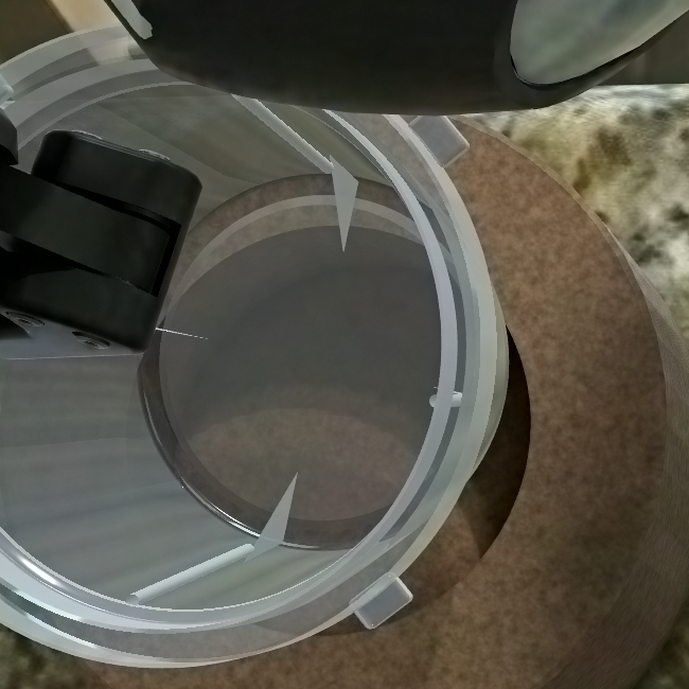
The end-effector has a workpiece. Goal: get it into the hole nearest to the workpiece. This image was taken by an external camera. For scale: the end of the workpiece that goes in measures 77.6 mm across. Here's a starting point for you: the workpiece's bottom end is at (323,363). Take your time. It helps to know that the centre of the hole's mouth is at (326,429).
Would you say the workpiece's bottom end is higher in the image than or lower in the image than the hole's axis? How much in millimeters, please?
higher, 11 mm
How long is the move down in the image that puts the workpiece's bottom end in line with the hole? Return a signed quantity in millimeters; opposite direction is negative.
11
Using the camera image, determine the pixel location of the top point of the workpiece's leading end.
(318,176)
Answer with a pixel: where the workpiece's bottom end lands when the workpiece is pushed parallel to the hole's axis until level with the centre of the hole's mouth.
(335,373)
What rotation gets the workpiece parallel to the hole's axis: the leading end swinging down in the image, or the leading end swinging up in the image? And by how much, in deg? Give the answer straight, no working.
down, 10°
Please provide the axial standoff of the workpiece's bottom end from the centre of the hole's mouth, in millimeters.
10 mm
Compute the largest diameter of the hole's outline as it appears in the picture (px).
416 px
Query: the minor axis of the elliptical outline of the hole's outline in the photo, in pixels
396 px
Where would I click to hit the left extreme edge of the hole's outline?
(125,438)
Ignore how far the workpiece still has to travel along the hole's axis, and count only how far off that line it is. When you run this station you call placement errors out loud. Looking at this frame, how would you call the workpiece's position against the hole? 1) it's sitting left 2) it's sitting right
2
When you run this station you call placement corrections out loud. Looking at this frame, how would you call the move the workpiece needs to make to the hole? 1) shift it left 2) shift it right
1
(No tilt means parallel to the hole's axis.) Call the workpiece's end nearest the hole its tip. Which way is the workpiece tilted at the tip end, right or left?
Left
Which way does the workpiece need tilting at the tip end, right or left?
Right
